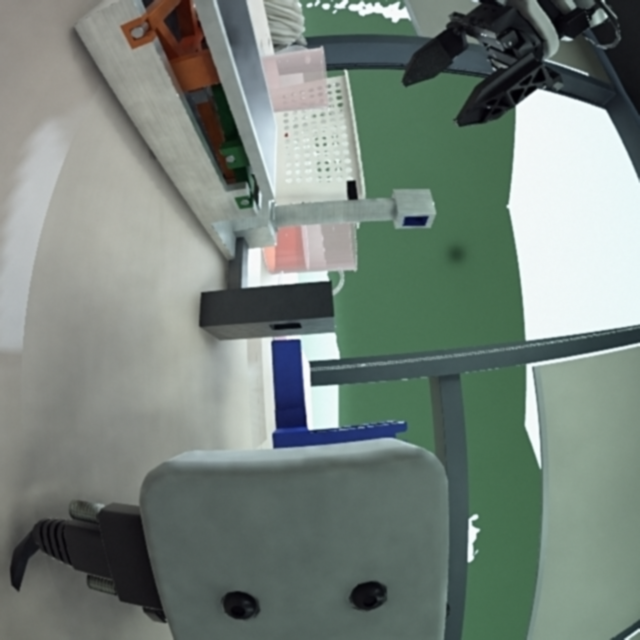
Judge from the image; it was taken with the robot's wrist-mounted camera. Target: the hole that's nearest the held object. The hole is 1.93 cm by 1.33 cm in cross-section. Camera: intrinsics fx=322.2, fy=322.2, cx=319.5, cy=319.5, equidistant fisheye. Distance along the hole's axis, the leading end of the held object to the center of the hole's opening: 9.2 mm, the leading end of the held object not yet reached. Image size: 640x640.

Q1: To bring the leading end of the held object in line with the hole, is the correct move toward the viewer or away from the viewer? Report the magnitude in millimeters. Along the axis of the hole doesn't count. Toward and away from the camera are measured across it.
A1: Unclear from this view: somewhere between 4 mm toward and 6 mm away. A closer look or another angle would help.

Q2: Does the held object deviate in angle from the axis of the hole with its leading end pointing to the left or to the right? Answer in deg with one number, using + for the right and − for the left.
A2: -1

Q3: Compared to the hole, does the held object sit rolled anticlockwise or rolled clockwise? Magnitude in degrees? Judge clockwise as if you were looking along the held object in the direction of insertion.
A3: Clockwise, 7°

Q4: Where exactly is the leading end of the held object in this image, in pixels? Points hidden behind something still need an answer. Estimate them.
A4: (286, 341)

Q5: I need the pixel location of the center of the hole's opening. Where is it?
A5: (285, 326)

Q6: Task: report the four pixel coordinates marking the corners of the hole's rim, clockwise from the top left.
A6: (268, 324), (299, 322), (302, 328), (272, 330)

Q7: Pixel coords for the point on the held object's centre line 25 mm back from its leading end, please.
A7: (288, 381)

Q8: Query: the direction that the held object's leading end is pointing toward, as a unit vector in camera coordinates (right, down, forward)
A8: [-0.08, -0.96, 0.26]

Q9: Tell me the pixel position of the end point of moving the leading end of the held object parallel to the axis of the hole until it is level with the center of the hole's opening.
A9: (285, 326)

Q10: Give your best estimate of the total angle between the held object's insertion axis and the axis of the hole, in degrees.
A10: 2°
